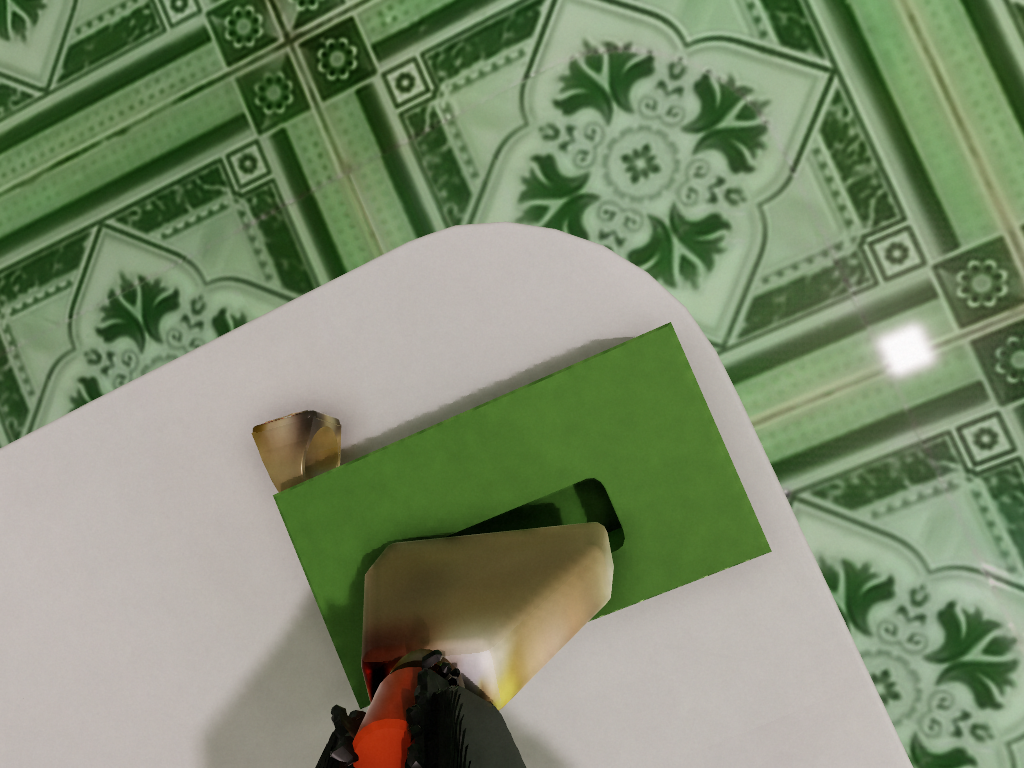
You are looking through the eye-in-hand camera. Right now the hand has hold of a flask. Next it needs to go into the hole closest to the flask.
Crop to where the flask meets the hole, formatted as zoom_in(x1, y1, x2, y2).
zoom_in(250, 330, 670, 750)
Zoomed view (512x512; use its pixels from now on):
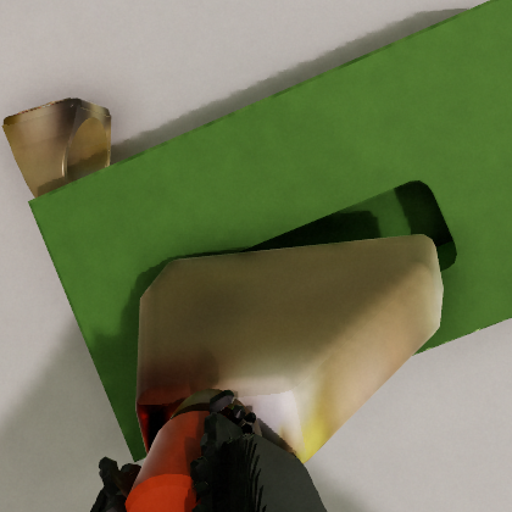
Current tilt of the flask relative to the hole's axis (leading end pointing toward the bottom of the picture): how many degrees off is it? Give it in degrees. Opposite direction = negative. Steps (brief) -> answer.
Leading end at [303, 275]
50 mm back along its center line: [192, 471]
If it were straight, that would be at [218, 381]
The difference has a component of 96.4 px toward the bottom of the picture
At about 9.56 px/mm, that's 96.4 / 9.56 = 10.1 mm
Its back end leans asin(10.1 / 50) = 12° that way, so its leading end points toward the top of the picture
=> -12
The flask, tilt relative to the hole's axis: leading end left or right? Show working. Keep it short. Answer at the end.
Leading end at [303, 275]
50 mm back along its center line: [192, 471]
If it were straight, that would be at [218, 381]
The difference has a component of 28.5 px left
At about 9.33 px/mm, that's 28.5 / 9.33 = 3.1 mm
Its back end leans asin(3.1 / 50) = 4° that way, so its leading end points right
=> Right
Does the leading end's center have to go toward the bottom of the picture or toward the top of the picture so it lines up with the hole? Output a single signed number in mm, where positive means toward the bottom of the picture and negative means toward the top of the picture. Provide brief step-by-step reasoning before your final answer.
Leading end at [303, 275], hole at [304, 275]
Gap along the axis ≈ 2.9 mm
Pushed straight in, it lands at [306, 271]
Its miss has a component of 4.0 px toward the top of the picture
Scale that way ≈ 6.44 px/mm
Offset = 4.0 / 6.44 = 0.6 mm
=> 0.6
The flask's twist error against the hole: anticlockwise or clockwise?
The twist error is clockwise.
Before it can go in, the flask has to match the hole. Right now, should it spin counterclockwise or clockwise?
counterclockwise
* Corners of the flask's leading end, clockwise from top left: [168, 257], [433, 229], [445, 295], [182, 318]
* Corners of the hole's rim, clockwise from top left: [154, 286], [425, 175], [463, 263], [189, 371]
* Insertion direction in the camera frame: [0.16, -0.01, 0.99]
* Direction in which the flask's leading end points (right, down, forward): [0.22, -0.22, 0.95]
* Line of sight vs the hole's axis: 16 degrees
